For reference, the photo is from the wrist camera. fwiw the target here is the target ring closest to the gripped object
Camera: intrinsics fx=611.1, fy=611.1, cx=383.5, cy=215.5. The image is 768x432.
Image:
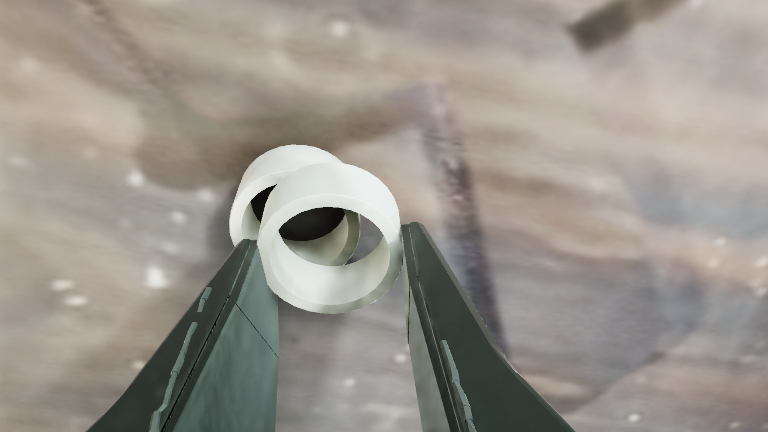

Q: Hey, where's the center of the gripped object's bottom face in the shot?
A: (331, 222)

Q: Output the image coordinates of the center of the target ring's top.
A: (295, 229)

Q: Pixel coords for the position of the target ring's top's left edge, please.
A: (228, 223)

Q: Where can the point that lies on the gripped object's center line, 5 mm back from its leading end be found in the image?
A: (330, 239)

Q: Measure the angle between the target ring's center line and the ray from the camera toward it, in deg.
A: 31°

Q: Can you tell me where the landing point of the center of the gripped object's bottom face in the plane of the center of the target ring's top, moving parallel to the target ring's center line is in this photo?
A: (332, 214)

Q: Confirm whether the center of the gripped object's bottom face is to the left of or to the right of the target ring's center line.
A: Right

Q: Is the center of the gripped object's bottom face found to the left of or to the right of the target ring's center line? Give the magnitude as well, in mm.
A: Right, 5.7 mm

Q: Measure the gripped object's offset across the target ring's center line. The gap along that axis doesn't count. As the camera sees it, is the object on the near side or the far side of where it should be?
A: the near side

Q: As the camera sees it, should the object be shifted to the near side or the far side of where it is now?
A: the far side

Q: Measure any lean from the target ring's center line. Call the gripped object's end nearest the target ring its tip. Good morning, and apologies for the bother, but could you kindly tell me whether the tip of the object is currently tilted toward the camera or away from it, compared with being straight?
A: Toward

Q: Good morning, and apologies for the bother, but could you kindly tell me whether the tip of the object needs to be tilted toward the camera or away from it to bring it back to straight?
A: Away

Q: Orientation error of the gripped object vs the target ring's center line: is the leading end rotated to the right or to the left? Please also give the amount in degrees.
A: 0°

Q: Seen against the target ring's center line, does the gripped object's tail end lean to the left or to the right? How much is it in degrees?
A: 0°
